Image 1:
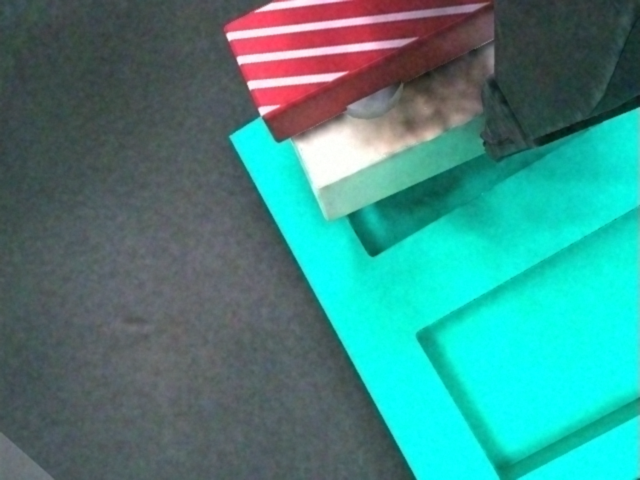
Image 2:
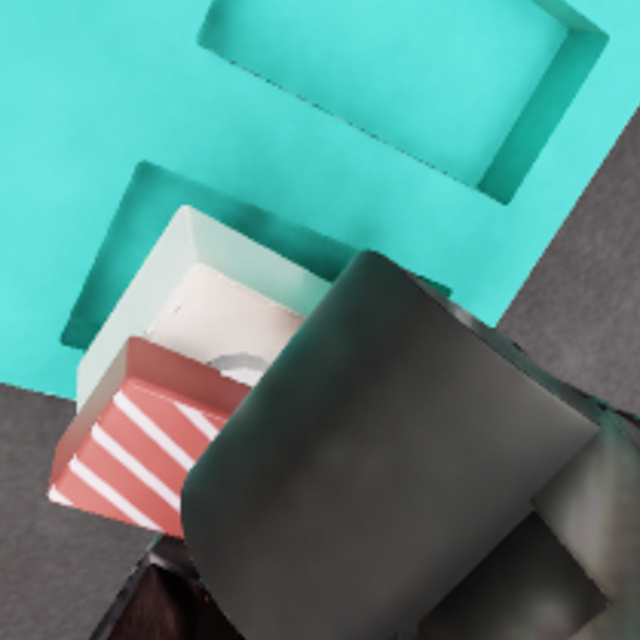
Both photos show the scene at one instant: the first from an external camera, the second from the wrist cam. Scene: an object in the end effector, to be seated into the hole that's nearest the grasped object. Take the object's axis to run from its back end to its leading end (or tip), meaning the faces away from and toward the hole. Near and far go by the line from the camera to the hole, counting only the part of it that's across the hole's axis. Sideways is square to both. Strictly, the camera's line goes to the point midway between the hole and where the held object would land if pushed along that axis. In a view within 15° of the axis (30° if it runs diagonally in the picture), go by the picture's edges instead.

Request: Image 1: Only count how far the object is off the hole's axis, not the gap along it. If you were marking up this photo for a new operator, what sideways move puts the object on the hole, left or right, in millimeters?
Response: Right, 4.3 mm

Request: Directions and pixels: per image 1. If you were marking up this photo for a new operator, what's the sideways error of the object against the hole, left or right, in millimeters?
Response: Left, 4.3 mm

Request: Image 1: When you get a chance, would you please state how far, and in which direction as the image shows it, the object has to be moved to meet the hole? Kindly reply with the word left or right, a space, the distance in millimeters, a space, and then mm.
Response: right 4.3 mm

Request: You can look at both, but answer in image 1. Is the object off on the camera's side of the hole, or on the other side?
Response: the other side

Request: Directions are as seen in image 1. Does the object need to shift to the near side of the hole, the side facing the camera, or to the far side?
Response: near

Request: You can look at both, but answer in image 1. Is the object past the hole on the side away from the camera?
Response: Yes

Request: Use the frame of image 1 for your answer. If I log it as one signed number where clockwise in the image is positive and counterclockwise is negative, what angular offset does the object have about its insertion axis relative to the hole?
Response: 6°

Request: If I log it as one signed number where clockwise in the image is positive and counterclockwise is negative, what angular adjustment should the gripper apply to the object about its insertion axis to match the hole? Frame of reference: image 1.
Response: -6°

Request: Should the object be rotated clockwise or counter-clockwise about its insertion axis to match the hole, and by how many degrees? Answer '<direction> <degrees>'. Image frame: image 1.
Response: counter-clockwise 6

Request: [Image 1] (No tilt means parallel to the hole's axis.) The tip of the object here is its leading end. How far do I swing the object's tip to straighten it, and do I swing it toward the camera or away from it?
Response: 7°, away from the camera

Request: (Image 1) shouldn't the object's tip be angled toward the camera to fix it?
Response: no

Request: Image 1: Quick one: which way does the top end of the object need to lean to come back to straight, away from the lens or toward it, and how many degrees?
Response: Toward the lens, 7°
